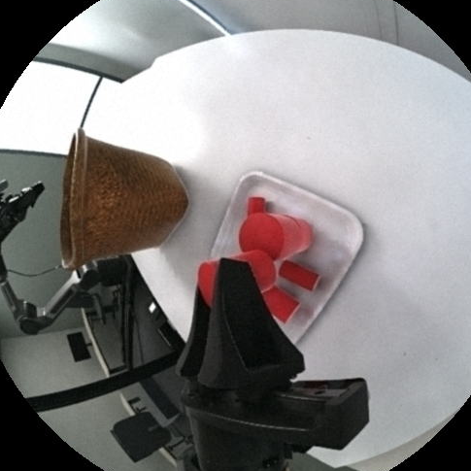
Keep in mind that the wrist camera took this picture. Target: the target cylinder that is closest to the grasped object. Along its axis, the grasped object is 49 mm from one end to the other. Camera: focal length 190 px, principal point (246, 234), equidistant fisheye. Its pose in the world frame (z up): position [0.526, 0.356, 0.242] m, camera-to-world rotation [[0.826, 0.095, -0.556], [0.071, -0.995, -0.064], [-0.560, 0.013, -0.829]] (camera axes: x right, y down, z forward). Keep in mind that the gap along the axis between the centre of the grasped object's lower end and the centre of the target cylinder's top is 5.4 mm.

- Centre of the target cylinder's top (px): (259, 238)
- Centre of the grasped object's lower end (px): (260, 270)
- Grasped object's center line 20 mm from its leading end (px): (242, 276)
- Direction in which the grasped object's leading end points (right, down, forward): [0.74, -0.12, 0.67]
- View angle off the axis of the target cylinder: 30°
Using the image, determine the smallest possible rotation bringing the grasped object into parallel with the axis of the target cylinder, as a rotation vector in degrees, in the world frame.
[-7, 13, 0]
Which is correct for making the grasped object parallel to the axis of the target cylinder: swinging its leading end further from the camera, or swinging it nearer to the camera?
Further
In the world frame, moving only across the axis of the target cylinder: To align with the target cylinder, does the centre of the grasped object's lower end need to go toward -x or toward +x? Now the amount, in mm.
6.4 mm -x
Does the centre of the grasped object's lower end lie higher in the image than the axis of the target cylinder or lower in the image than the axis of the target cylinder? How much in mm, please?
26.3 mm lower
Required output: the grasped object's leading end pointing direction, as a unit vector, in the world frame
[0.23, 0.13, -0.97]
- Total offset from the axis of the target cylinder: 26.4 mm
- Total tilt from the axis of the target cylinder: 15°
